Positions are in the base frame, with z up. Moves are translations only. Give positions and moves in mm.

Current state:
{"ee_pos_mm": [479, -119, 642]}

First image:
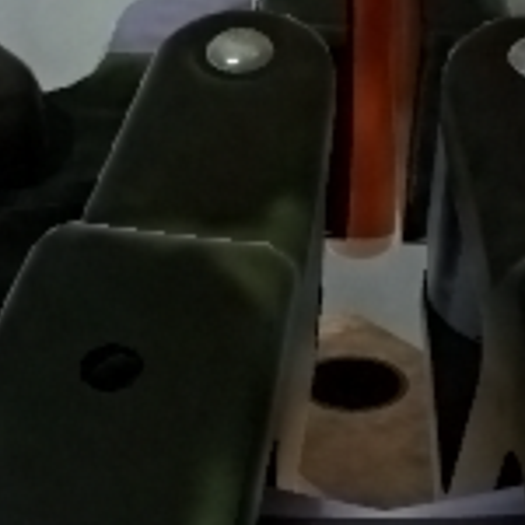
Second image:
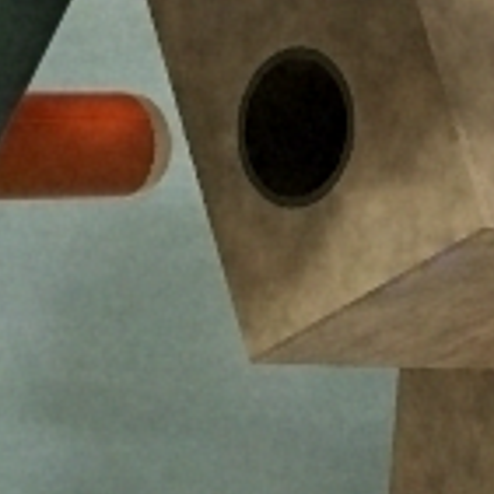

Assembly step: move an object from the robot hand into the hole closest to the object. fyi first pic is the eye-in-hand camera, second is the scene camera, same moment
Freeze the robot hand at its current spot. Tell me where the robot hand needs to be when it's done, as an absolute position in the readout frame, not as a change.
[479, -119, 642]
